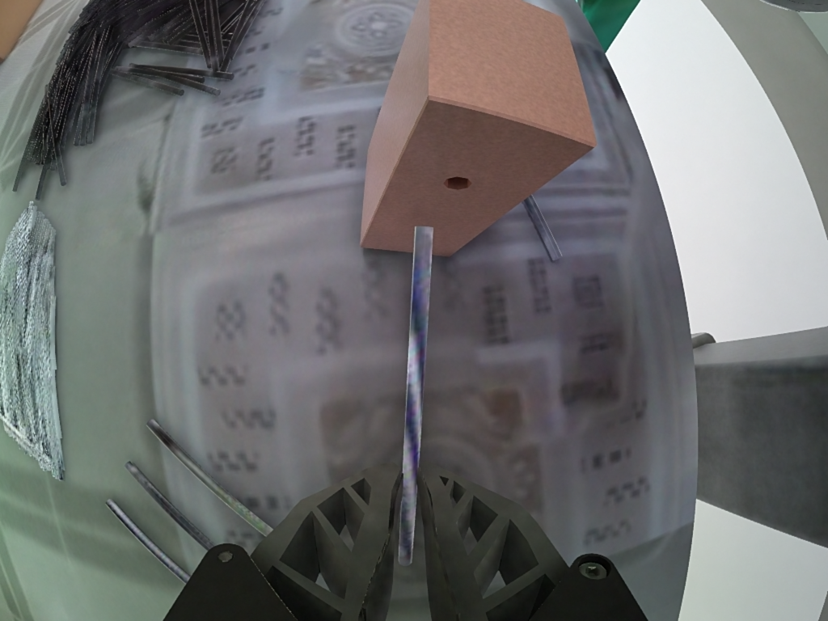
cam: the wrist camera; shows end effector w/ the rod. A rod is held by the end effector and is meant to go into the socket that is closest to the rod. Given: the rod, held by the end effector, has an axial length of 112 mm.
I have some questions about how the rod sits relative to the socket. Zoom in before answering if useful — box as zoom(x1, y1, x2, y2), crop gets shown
zoom(320, 140, 520, 340)
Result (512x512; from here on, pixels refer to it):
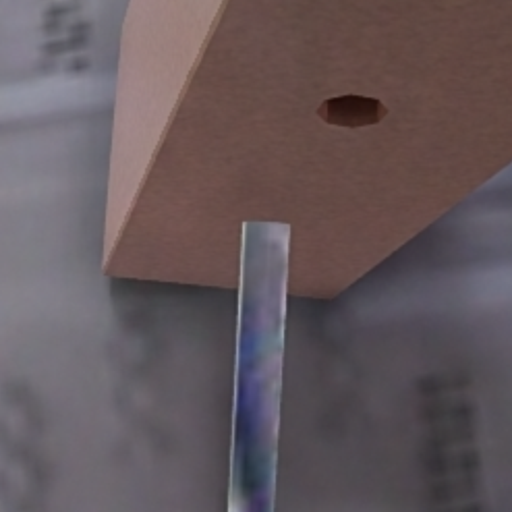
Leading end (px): x=266, y=223
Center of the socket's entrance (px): x=352, y=111
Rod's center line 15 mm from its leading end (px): x=258, y=370
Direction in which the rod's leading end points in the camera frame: [0.05, -0.99, -0.15]
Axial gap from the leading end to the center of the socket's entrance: 1.01 cm
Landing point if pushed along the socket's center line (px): x=268, y=134
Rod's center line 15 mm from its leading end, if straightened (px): x=262, y=367
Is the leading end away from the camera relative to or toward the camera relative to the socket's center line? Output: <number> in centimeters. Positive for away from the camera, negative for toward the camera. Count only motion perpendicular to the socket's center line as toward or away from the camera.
0.55
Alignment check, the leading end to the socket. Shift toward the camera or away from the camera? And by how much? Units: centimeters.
0.55 cm toward
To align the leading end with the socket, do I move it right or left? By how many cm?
0.85 cm right
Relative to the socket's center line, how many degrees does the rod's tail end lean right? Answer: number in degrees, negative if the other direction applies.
-2
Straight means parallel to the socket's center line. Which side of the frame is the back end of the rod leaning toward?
Left
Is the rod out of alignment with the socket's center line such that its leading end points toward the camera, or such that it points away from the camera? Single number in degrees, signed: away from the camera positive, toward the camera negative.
-17
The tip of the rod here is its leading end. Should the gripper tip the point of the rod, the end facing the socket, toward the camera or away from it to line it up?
Away from it
